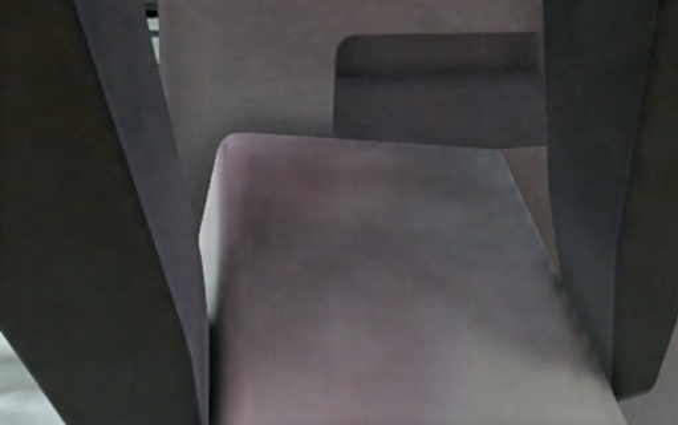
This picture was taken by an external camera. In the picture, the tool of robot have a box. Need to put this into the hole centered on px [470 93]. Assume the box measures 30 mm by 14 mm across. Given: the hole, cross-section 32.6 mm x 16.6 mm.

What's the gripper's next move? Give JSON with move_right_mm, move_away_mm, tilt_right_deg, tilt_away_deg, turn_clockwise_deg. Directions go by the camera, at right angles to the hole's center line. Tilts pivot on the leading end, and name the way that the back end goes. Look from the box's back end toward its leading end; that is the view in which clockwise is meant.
{"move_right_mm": 15.5, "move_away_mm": 0.1, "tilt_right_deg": 1, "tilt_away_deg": -5, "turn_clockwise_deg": -10}

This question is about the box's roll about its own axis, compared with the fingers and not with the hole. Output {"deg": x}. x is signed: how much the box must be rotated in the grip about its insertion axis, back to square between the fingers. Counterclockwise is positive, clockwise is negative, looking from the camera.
{"deg": 15}

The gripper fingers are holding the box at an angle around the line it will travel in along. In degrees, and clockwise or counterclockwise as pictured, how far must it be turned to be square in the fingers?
15 degrees, counterclockwise

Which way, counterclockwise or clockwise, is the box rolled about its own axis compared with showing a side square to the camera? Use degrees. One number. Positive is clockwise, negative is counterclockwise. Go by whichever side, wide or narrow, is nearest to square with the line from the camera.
22

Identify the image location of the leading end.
(359, 187)

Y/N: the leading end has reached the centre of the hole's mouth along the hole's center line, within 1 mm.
no

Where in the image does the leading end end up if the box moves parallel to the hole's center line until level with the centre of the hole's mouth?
(348, 140)

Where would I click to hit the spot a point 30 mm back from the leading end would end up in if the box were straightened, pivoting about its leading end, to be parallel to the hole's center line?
(402, 370)
